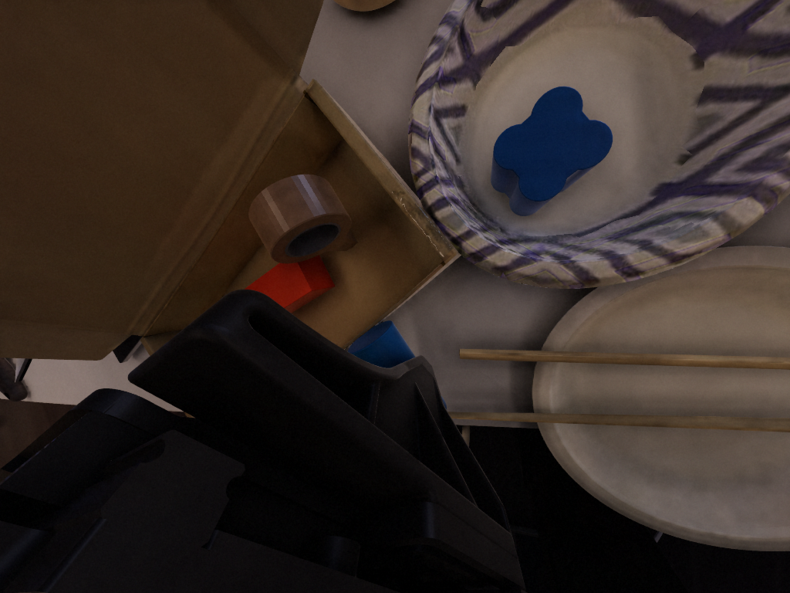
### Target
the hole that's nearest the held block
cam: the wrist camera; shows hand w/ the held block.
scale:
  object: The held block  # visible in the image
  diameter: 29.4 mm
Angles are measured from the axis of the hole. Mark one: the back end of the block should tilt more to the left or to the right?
left
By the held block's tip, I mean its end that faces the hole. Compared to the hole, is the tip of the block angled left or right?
Left.
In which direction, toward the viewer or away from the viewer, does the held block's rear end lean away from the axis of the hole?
Away
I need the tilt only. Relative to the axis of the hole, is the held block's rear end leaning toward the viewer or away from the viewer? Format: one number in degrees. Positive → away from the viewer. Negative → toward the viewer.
11
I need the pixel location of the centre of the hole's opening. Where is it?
[314, 241]
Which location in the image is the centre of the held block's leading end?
[369, 335]
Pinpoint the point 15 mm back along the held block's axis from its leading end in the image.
[384, 357]
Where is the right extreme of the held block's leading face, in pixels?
[391, 320]
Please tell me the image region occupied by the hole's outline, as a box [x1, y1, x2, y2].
[287, 224, 338, 255]
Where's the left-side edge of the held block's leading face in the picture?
[347, 351]
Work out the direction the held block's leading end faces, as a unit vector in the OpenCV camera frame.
[-0.54, -0.83, -0.16]
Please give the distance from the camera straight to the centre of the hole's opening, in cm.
14.4 cm
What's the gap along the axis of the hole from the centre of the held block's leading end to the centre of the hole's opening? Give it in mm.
61.5 mm
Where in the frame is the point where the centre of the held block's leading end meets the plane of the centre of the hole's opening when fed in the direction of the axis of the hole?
[314, 241]
